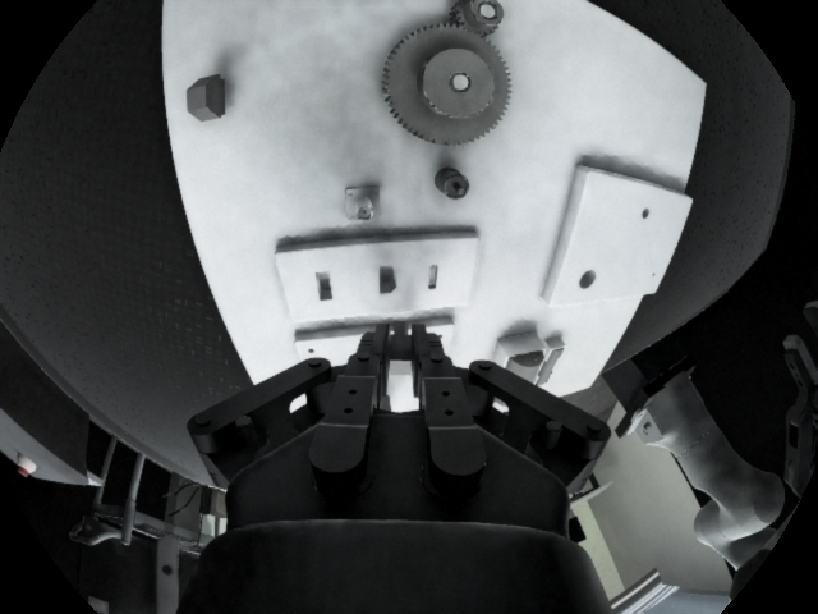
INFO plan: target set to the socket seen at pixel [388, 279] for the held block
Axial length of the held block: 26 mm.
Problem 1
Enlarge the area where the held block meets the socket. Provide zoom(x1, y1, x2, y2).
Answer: zoom(340, 240, 480, 380)
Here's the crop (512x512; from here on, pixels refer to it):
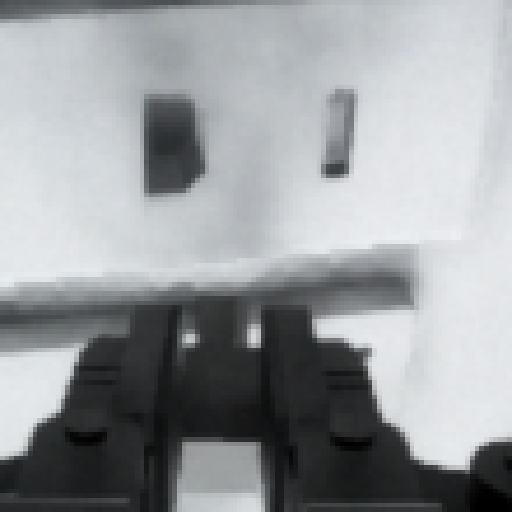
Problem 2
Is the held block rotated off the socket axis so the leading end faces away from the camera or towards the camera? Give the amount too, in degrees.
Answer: Towards, 15°
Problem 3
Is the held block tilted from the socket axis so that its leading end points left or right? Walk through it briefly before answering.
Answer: Leading end at (223,322)
20 mm back along its center line: (220,434)
If it were straight, that would be at (246,410)
The difference has a component of 31.5 px left
At about 6.55 px/mm, that's 31.5 / 6.55 = 4.8 mm
Its rear end leans asin(4.8 / 20) = 14° that way, so its leading end points right
Answer: Right
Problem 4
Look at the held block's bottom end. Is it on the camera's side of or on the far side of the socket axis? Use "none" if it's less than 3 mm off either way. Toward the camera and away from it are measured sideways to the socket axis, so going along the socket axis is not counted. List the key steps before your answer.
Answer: Leading end at (223,322), socket at (175,145)
Gap along the axis ≈ 14.6 mm
Pushed straight in, it lands at (208,266)
Its miss has a component of 125.3 px away from the camera
Scale that way ≈ 4.83 px/mm
Offset = 125.3 / 4.83 = 25.9 mm
Answer: Far side
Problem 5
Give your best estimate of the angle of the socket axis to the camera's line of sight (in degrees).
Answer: 34°
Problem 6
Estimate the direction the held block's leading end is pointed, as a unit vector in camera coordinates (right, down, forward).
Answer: [0.01, -0.83, 0.57]
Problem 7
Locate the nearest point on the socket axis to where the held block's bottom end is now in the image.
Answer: (189,198)
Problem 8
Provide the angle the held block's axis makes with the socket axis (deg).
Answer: 21°
